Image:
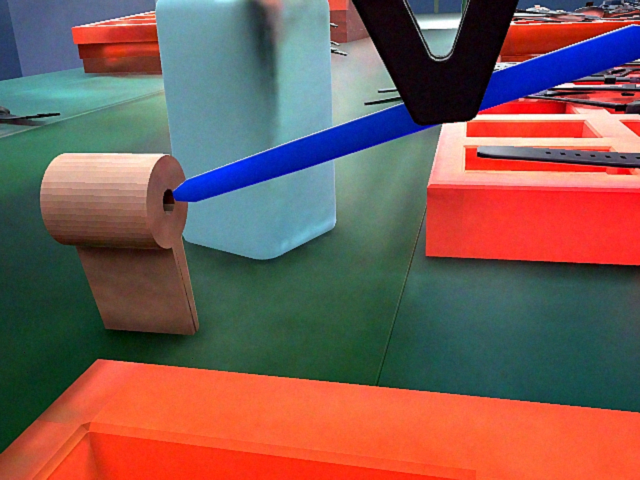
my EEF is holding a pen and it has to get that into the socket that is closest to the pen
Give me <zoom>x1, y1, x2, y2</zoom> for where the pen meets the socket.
<zoom>140, 130, 280, 270</zoom>
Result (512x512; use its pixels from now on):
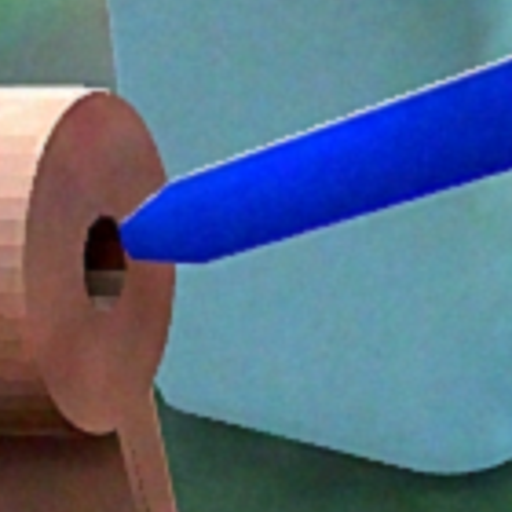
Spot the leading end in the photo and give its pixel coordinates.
[131, 241]
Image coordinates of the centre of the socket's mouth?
[105, 263]
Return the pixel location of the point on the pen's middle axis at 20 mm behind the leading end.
[364, 162]
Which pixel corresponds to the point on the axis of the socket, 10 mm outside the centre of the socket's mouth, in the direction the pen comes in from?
[226, 266]
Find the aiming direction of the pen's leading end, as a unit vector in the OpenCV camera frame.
[-0.92, 0.27, 0.27]
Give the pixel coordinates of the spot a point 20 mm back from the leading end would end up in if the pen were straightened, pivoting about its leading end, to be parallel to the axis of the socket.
[381, 246]
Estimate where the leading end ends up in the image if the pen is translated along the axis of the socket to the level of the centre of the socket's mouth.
[92, 240]
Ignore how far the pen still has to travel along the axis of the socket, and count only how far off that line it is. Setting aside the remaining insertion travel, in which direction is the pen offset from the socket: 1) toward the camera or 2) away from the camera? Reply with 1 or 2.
1
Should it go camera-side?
No.
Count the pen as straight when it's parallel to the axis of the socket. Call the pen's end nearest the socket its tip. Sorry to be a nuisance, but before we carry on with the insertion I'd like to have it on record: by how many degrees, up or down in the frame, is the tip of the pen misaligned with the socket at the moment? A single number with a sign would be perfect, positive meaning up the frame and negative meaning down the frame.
-18°
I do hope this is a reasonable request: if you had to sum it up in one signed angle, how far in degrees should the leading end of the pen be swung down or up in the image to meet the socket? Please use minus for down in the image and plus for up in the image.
+18°
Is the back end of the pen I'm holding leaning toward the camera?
Yes.
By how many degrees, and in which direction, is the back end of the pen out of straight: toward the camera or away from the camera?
4°, toward the camera
